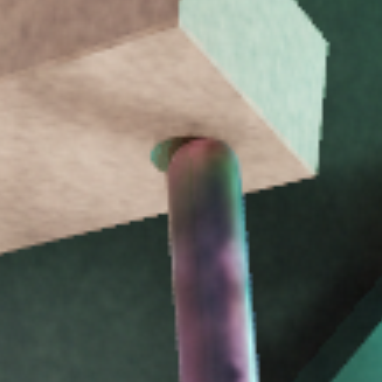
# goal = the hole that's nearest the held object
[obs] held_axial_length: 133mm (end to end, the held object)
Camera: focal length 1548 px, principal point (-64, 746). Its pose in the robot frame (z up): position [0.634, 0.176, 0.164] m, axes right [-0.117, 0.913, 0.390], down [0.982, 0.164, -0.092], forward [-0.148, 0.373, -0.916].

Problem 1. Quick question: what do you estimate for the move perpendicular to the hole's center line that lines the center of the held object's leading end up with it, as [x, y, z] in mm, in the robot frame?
[0.0, 1.2, -4.8]
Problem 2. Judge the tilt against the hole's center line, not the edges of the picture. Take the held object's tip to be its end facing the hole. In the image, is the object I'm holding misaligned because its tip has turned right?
No
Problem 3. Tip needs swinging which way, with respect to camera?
Toward the camera.
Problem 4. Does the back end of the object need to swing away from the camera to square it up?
Yes
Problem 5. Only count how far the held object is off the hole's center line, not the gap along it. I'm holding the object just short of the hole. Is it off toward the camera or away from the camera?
It's off toward the camera.
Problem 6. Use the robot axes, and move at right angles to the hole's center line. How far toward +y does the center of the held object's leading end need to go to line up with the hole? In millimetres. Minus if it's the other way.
1.2
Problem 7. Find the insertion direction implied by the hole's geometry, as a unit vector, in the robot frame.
[-1.00, 0.00, 0.00]
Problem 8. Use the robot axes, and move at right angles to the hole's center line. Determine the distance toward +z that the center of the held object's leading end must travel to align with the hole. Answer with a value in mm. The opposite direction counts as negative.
-4.8
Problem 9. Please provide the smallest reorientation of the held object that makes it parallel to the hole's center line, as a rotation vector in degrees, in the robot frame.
[0, 8, -6]
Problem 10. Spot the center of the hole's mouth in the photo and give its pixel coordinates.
(190, 157)
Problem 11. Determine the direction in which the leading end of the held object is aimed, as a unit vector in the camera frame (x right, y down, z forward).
[-0.03, -0.97, 0.23]
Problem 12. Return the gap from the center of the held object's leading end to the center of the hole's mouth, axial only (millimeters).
2.3 mm
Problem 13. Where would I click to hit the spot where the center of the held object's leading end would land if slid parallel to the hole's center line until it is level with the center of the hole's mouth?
(203, 137)
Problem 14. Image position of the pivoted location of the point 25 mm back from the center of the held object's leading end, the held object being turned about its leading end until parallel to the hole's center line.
(183, 341)
